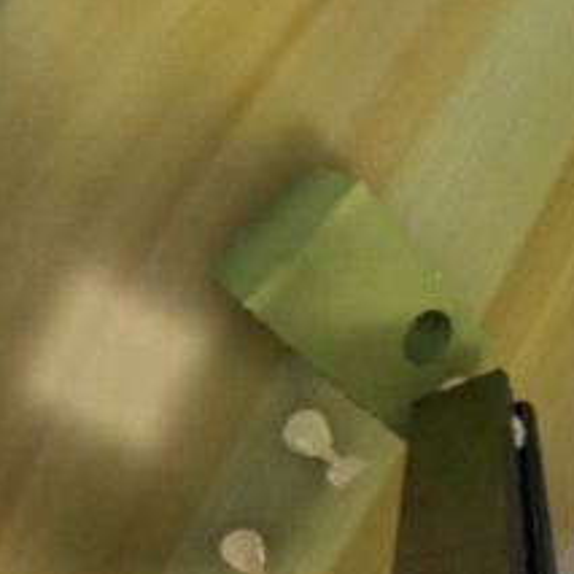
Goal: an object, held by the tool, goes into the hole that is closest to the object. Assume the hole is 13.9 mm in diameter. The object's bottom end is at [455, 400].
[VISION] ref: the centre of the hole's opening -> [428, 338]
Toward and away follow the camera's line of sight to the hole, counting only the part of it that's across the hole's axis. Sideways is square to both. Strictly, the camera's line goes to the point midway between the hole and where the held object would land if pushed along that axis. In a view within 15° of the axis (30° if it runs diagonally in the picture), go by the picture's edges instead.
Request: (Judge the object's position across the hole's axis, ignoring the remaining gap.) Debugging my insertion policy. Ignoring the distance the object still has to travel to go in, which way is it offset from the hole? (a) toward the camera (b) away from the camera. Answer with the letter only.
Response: b
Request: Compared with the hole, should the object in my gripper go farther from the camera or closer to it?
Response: It should go closer to the camera.
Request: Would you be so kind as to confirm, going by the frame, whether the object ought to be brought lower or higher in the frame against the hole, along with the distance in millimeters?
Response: Higher, 9 mm
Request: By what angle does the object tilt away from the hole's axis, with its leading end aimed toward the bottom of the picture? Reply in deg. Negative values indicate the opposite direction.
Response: 0
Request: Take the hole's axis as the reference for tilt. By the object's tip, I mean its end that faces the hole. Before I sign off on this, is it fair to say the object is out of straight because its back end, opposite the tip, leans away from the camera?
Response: No
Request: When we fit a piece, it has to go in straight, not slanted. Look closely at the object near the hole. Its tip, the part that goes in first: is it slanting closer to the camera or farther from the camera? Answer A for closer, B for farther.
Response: B
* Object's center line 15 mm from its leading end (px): [492, 423]
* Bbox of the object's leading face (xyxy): [434, 377, 475, 422]
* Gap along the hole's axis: 3 mm
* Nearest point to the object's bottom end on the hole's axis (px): [437, 343]
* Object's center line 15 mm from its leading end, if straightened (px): [497, 426]
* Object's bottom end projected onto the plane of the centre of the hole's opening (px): [446, 395]
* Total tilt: 8°
